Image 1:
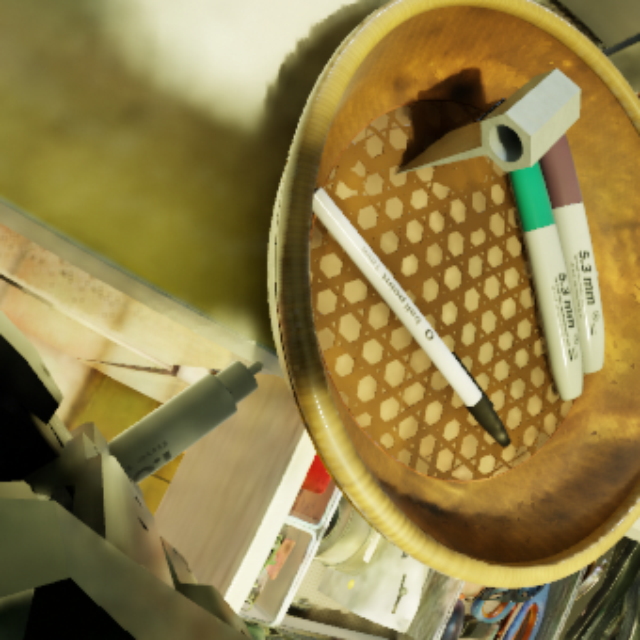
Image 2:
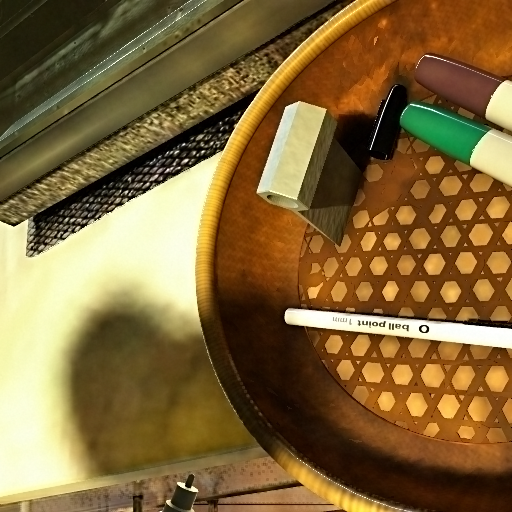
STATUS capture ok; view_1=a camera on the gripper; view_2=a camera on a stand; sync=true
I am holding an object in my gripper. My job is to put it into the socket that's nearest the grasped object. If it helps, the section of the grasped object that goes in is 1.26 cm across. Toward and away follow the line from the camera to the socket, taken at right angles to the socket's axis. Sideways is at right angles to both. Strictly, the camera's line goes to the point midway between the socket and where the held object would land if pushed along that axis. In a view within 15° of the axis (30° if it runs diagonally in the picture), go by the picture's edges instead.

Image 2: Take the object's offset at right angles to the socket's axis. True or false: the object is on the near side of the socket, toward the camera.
True
